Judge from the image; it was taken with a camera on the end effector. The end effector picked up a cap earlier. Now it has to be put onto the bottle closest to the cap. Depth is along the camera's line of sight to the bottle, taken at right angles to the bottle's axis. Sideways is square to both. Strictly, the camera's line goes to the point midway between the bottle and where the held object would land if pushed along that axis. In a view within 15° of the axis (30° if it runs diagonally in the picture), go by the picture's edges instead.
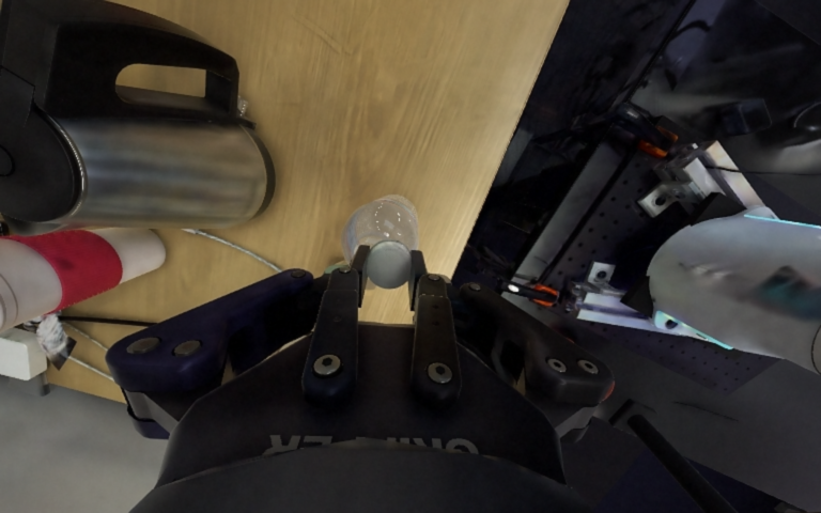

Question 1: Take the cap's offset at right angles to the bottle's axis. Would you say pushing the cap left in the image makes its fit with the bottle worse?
No
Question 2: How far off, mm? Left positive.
-12.2 mm
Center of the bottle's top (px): (370, 257)
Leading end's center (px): (389, 261)
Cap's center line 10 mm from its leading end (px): (389, 266)
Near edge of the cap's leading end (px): (399, 241)
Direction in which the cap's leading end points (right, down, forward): [-0.07, -0.31, 0.95]
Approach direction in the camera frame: [0.02, -0.29, 0.96]
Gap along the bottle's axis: 6.3 mm
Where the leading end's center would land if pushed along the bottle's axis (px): (390, 258)
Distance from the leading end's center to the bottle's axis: 13.3 mm
